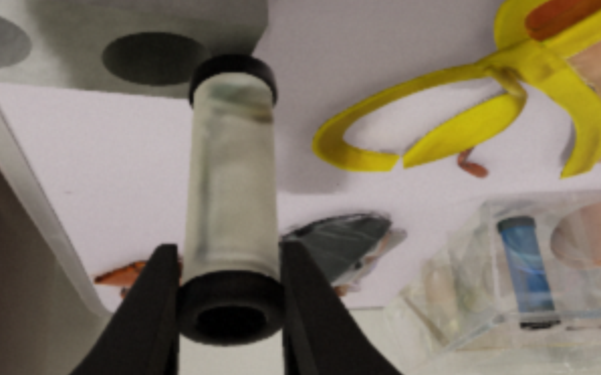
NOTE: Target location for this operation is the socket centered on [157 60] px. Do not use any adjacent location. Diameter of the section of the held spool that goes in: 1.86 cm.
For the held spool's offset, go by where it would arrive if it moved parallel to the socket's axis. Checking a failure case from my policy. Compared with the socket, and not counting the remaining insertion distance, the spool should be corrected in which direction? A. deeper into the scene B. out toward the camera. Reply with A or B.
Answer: B
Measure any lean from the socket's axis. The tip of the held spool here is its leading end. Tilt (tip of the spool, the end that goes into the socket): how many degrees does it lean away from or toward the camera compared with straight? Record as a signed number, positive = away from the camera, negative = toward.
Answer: 15°
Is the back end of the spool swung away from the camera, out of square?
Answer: No
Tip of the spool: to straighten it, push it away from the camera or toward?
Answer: Toward
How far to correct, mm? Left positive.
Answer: 15.8 mm
